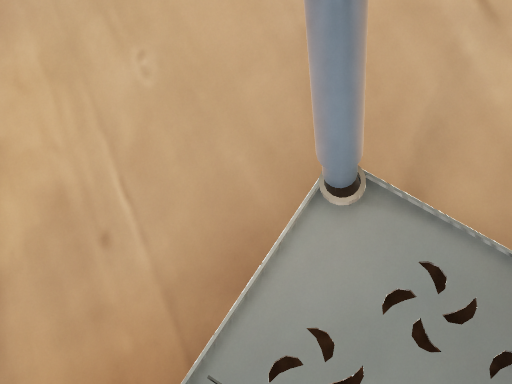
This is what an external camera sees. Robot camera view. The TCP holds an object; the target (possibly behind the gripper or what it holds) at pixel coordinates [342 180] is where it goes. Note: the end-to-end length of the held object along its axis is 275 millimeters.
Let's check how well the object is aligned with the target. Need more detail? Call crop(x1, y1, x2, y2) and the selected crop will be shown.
crop(280, 100, 410, 230)
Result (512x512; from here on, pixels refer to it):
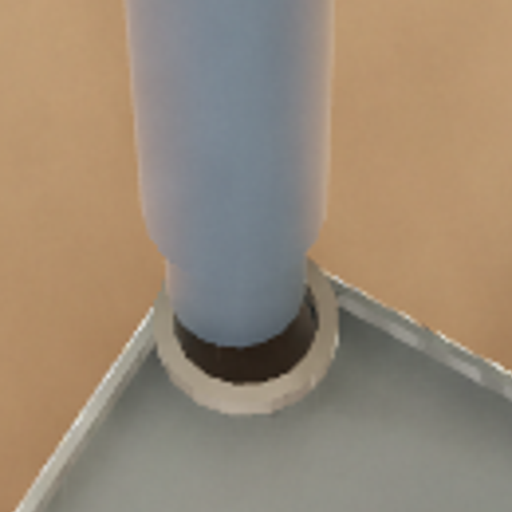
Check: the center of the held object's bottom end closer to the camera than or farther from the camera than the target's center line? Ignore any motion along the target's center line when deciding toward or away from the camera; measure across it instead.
farther
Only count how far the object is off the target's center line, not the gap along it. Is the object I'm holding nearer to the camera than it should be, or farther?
It's farther than it should be.
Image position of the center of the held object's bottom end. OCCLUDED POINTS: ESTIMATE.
(236, 283)
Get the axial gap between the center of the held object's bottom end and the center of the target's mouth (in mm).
1 mm
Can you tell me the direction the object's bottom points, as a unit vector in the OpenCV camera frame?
[0.10, 0.38, 0.92]
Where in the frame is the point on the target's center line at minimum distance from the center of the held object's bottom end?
(245, 315)
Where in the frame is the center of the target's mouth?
(245, 317)
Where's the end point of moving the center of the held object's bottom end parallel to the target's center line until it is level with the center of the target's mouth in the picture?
(236, 285)
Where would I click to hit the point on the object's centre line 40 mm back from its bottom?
(231, 82)
